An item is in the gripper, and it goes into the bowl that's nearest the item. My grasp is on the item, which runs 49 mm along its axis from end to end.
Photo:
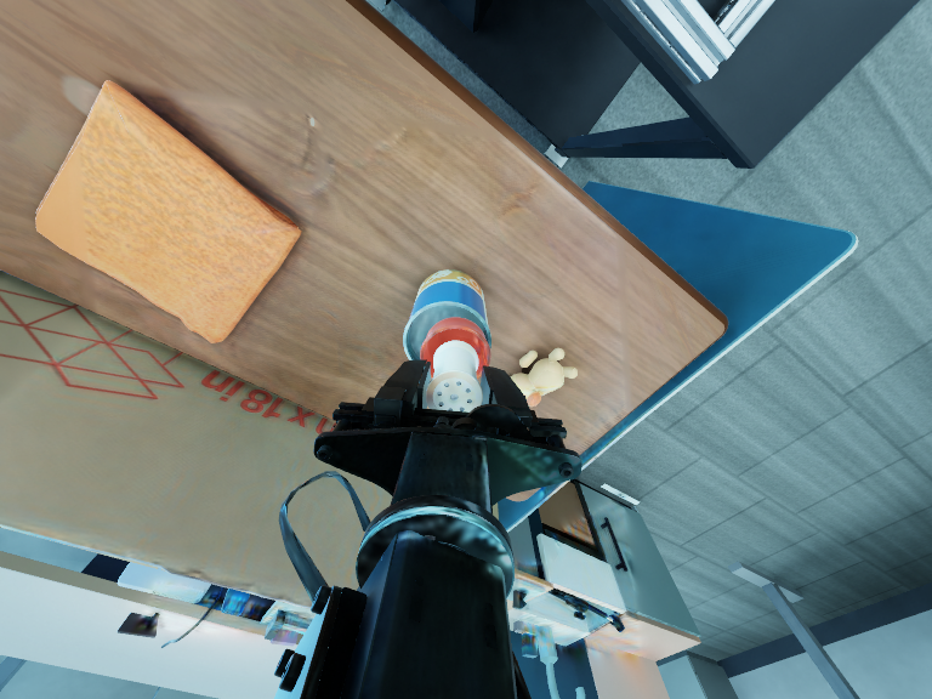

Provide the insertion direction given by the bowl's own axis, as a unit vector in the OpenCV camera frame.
[-0.01, -0.51, 0.86]
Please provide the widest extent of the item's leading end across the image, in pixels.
45 px
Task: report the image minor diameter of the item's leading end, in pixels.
42 px
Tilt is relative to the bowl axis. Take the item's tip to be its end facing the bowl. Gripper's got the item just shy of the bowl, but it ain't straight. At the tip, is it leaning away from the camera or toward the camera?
Away
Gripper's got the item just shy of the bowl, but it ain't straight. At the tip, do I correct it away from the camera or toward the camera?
Toward
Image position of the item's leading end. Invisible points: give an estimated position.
(455, 361)
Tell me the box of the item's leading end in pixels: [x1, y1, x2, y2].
[433, 340, 478, 382]
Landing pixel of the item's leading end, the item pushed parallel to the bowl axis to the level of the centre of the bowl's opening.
(456, 357)
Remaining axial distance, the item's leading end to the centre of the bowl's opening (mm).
5.4 mm
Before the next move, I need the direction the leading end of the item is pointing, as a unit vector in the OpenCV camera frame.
[-0.01, -0.33, 0.94]
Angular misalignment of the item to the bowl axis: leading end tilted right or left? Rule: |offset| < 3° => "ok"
ok
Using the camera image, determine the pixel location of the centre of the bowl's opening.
(455, 357)
